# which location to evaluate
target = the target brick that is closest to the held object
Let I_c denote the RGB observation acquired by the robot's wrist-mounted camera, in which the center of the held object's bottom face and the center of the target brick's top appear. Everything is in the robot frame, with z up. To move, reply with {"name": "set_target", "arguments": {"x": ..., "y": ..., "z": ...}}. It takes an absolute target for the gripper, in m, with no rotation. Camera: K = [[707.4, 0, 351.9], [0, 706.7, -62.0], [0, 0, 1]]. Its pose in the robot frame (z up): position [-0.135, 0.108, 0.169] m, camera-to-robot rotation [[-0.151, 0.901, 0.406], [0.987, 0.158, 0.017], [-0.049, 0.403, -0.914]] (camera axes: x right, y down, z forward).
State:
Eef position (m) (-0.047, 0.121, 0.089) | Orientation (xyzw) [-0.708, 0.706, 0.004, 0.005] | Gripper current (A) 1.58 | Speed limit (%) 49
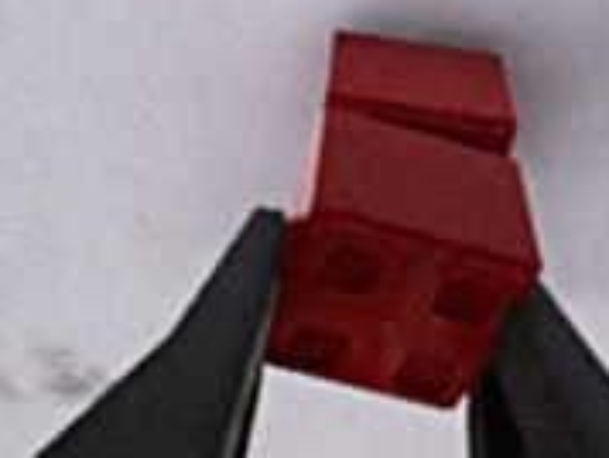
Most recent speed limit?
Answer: 49%
